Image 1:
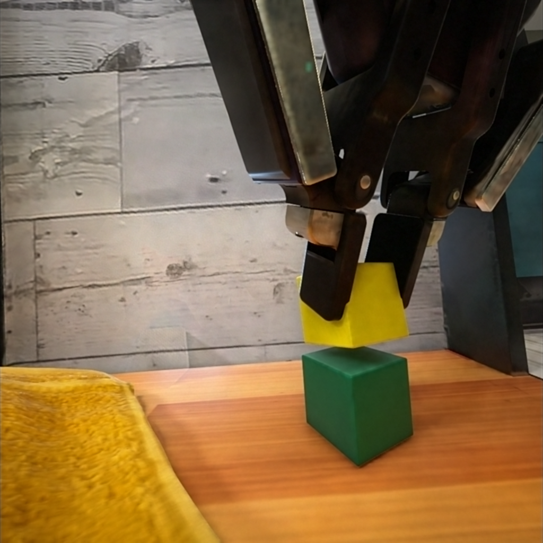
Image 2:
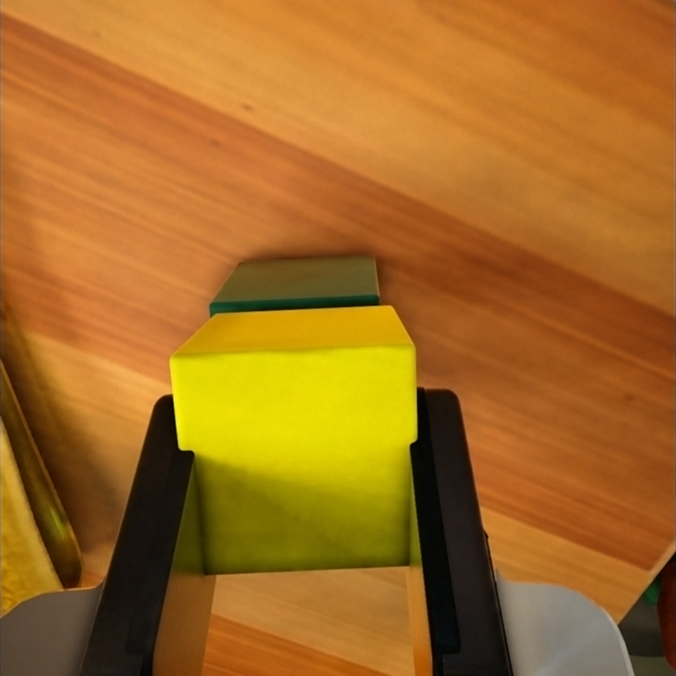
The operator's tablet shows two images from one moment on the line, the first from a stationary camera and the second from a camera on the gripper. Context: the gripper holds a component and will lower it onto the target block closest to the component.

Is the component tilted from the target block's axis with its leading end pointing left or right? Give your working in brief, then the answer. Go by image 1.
Leading end at x=353, y=340
10 mm back along its center line: x=349, y=315
If it were straight, that would be at x=351, y=315
The difference has a component of 2.0 px left
At about 2.55 px/mm, that's 2.0 / 2.55 = 0.8 mm
Its tail end leans asin(0.8 / 10) = 5° that way, so its leading end points right
=> Right
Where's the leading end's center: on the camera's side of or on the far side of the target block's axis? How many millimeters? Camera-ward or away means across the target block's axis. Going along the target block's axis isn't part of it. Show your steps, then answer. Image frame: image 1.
Image 1: leading end at x=353, y=340, target block at x=350, y=355
Image 2: leading end at x=308, y=394, target block at x=299, y=378
Let g be the gap along the axis, d the offset away from image 1's camera, and s the offset to the right in image 1
s ≈ 1.6 mm
In image 1 it looks 6.1 mm out along the axis: 0.95 g + 0.31 d = 6.1
In image 2 it looks 2.3 mm out along the axis: 0.43 g - 0.79 d + 0.45 s = 2.3
Solving: g = 6.0 mm, d = 1.3 mm
=> Far side, 1.3 mm
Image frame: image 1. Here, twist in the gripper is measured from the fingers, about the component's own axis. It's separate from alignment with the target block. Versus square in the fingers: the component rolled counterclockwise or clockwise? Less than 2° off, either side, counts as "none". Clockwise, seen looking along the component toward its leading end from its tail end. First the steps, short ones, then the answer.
Across its leading end, its midline runs from x=325, y=345 to x=378, y=335
Square in the fingers, that would run from x=324, y=345 to x=379, y=335
So it's rolled about 1° counterclockwise
=> none
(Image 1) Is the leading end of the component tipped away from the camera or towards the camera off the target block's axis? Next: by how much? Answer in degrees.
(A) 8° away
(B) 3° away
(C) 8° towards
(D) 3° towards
C
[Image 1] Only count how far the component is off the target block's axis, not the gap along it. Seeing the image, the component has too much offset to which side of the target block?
The right
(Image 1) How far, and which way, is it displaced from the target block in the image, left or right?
1.6 mm right
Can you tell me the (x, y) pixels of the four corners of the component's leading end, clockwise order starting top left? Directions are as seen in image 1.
x=304, y=343, x=354, y=334, x=410, y=336, x=353, y=348
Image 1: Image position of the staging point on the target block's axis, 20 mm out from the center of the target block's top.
x=347, y=306
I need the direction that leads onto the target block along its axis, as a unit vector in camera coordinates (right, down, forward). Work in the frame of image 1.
[0.07, 1.00, -0.02]
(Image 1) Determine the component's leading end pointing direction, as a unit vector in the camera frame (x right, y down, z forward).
[0.10, 0.98, -0.17]
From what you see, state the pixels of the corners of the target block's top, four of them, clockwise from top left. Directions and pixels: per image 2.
x=206, y=303, x=380, y=295, x=385, y=448, x=227, y=453
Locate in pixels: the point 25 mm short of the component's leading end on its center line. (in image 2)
x=300, y=452
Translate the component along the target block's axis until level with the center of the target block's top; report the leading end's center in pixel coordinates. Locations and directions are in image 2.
x=310, y=379
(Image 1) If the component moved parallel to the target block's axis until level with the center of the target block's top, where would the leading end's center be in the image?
x=354, y=355
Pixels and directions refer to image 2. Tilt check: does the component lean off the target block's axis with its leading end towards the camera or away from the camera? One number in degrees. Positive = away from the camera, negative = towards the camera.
9
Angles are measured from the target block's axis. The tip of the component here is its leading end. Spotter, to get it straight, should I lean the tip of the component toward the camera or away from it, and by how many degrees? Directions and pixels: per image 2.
Toward the camera, 9°
